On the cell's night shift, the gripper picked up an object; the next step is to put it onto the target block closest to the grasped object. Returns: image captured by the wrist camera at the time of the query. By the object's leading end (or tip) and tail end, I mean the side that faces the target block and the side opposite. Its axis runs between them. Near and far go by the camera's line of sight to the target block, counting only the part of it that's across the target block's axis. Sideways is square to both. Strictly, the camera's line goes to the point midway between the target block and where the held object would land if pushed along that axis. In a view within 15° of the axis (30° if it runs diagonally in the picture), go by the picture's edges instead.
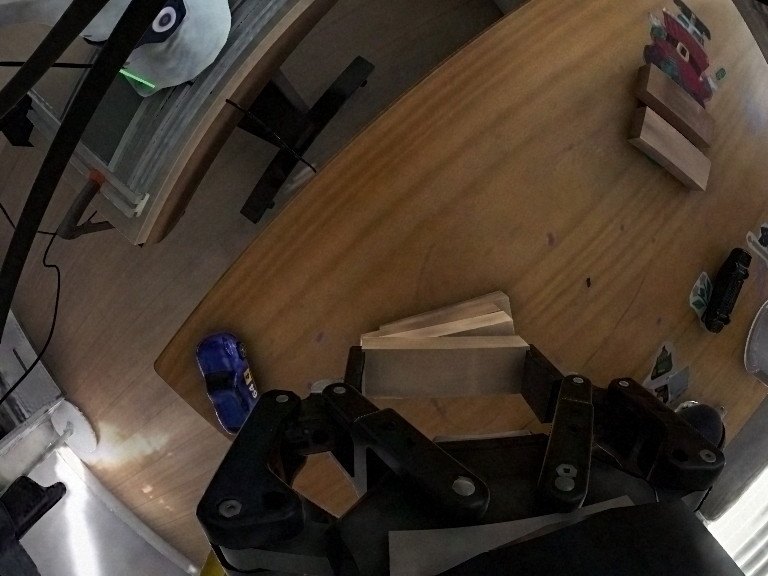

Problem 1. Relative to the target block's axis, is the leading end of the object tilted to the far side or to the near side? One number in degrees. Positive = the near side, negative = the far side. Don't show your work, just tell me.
-2
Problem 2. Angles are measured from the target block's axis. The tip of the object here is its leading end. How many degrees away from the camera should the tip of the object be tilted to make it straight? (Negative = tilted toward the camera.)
-2°
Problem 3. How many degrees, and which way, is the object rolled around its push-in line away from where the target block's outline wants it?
12° clockwise.
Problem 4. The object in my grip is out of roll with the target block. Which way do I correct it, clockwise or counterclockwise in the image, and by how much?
Counterclockwise, by 12°.
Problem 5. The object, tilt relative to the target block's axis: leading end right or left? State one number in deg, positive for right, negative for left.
-1
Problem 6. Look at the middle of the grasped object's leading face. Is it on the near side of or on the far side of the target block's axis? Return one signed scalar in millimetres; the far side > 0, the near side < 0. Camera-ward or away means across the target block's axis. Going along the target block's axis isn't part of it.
-0.2
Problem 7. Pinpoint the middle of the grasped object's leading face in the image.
(442, 360)
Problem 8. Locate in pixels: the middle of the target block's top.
(441, 359)
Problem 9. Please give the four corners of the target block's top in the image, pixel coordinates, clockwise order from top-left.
(358, 351), (513, 318), (516, 364), (369, 395)
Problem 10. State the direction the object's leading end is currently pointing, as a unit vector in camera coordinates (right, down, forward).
[-0.01, -0.22, 0.98]
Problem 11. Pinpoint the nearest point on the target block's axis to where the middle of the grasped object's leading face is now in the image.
(442, 360)
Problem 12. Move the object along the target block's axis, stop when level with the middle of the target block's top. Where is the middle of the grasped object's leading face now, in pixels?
(441, 358)
